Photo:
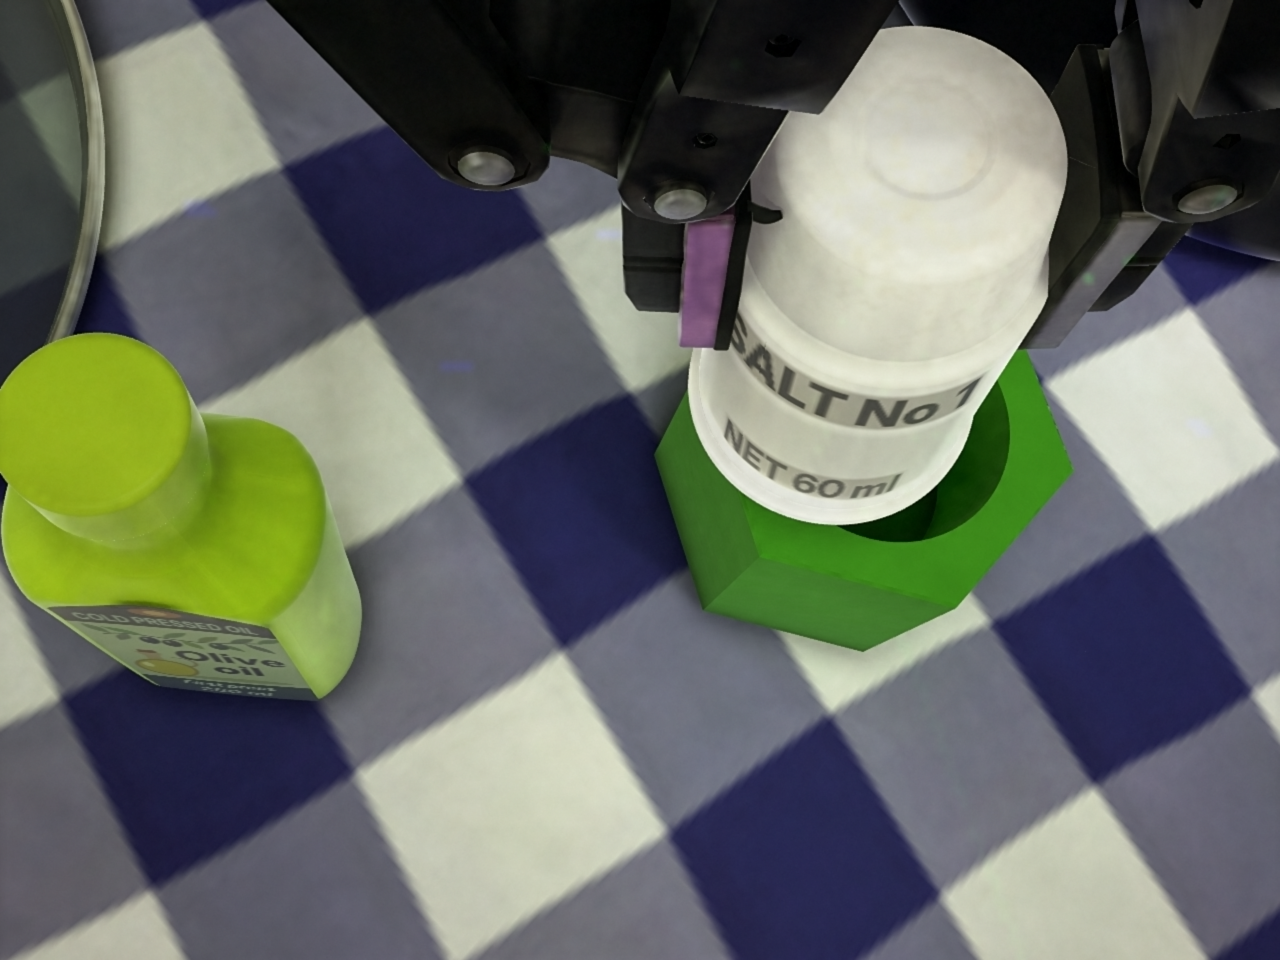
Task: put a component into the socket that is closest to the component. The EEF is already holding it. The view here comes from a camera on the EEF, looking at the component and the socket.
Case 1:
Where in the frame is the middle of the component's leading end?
(829, 389)
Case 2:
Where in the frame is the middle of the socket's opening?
(889, 418)
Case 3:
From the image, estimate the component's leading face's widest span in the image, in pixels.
285
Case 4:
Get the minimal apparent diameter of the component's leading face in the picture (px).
261
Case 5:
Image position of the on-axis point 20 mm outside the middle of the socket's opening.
(929, 379)
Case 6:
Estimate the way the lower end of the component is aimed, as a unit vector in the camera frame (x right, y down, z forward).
[0.00, 0.30, 0.95]
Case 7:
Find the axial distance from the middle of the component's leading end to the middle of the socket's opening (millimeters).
24.4
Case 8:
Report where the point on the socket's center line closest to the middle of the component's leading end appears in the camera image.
(939, 369)
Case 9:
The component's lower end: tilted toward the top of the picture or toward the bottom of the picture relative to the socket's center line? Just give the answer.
Down
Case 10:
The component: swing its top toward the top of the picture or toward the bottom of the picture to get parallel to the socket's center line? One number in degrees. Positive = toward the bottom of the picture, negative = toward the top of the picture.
+2
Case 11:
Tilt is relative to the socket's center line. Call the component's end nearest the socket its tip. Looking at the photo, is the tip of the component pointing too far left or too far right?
It's pointing too far right.
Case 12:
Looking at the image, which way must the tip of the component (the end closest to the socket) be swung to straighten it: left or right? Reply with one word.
left
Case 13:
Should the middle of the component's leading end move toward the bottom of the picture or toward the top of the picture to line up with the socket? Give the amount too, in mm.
4.2 mm up
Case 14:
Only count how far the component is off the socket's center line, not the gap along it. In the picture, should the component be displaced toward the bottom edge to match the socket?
No
